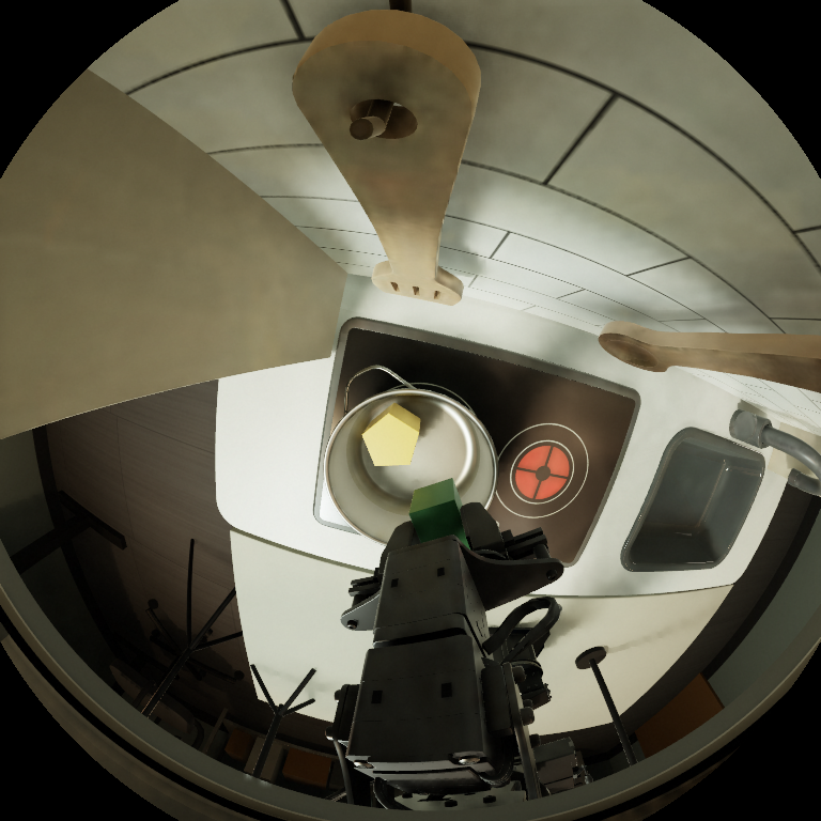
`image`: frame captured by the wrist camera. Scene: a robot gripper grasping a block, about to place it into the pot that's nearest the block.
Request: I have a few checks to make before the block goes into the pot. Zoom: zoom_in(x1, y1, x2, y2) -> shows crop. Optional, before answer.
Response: zoom_in(200, 300, 640, 740)
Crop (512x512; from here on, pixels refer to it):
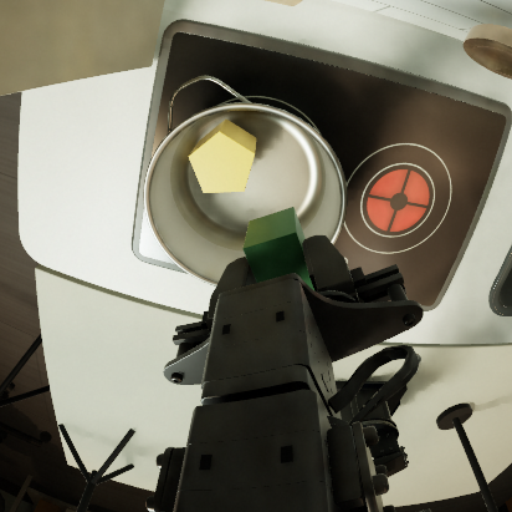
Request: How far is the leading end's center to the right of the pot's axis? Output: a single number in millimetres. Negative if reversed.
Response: 22.3
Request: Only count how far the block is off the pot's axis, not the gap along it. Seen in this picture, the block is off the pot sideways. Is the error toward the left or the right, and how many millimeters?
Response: Toward the right, 22.3 mm
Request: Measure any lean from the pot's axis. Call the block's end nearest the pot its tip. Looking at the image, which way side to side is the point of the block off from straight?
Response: Right
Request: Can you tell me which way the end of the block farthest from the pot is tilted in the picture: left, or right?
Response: Left
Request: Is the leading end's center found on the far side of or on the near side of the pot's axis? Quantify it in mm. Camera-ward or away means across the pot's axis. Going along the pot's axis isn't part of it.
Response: 16.8 mm to the far side
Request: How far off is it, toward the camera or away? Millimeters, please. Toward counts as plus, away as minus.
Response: -16.8 mm
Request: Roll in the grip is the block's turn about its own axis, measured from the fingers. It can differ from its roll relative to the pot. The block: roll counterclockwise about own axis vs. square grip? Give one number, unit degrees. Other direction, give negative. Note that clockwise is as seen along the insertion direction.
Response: 0
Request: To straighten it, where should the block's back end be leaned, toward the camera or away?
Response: It should be leaned away from the camera.
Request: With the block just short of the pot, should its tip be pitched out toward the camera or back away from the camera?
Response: Out toward the camera
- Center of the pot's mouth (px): (244, 206)
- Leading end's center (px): (282, 243)
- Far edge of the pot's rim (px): (244, 287)
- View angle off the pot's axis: 24°
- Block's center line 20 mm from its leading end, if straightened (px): (284, 262)
